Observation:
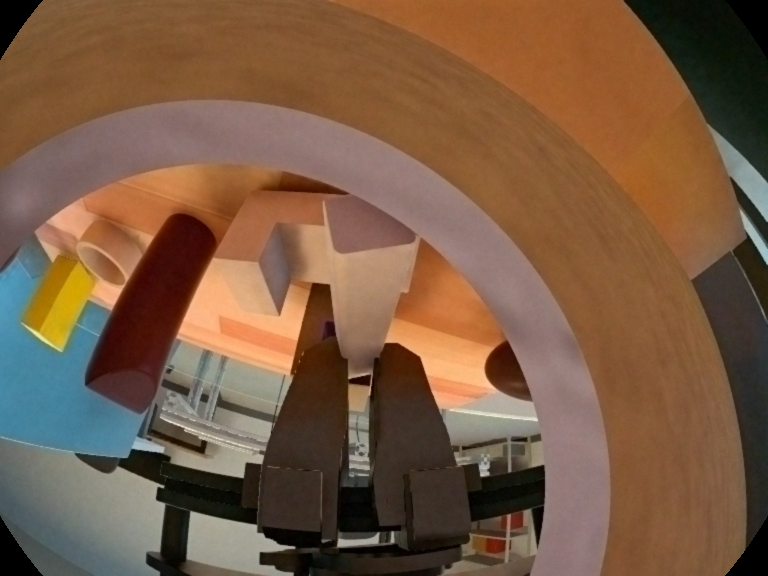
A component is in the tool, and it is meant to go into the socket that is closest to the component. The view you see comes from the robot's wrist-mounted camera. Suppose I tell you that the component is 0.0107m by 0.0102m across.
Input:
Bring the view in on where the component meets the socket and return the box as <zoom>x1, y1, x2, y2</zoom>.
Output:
<zoom>260, 290, 460, 490</zoom>
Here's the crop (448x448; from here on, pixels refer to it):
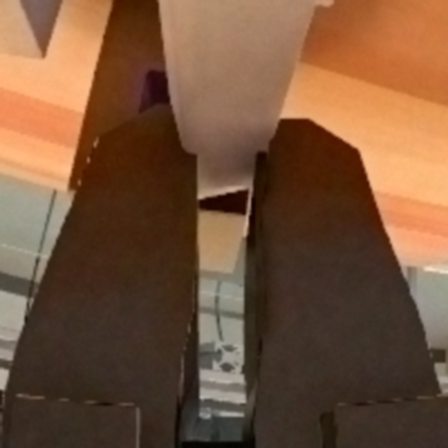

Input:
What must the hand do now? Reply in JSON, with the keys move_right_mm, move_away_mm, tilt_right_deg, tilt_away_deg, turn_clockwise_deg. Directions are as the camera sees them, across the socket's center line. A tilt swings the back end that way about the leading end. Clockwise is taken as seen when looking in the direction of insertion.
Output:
{"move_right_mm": -5.4, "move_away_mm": 9.2, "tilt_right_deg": 1, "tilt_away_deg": 7, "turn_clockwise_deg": 20}

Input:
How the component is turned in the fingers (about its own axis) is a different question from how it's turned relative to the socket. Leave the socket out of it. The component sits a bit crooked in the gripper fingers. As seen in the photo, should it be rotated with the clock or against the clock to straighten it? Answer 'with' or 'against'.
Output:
with

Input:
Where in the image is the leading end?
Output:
(217, 161)

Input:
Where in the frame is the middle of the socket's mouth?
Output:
(183, 112)

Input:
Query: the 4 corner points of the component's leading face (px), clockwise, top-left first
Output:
(174, 136), (244, 122), (261, 186), (189, 202)

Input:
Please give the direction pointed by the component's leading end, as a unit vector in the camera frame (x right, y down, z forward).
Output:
[-0.10, 0.48, 0.87]

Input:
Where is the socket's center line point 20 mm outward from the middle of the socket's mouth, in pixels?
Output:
(183, 45)

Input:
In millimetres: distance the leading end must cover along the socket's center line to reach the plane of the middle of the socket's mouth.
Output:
2.9 mm

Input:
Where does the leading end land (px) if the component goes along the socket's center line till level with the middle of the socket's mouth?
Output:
(216, 168)
